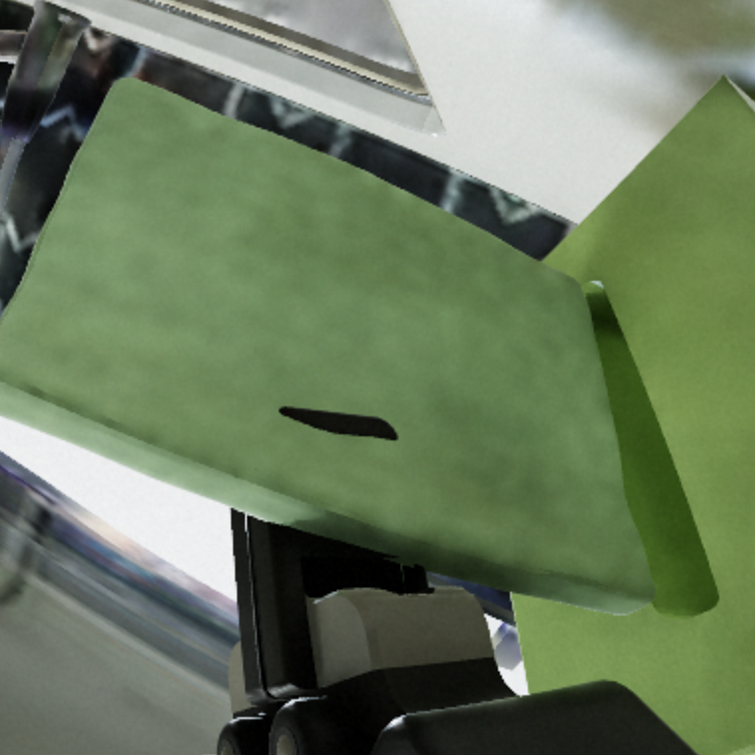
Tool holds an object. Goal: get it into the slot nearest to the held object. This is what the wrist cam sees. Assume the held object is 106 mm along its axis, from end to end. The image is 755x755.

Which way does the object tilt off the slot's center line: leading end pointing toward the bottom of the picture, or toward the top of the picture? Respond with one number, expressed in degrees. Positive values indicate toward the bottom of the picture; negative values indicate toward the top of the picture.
2
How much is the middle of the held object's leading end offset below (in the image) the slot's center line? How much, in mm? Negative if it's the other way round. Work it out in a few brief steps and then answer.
Leading end at [604, 434], slot at [624, 437]
Gap along the axis ≈ 6.7 mm
Pushed straight in, it lands at [626, 442]
Its miss has a component of 3.7 px toward the bottom of the picture
Scale that way ≈ 5.17 px/mm
Offset = 3.7 / 5.17 = 0.7 mm
Final answer: 0.7
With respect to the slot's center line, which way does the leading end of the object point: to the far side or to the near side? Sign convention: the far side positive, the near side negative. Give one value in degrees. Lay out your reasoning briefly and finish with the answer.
If it were straight, the object would be seen about 43° from end-on
It's seen about 51° from end-on
Its tail end leans 51 - 43 = 8° to the far side, so its leading end points to the near side
Final answer: -8
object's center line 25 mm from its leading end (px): [500, 393]
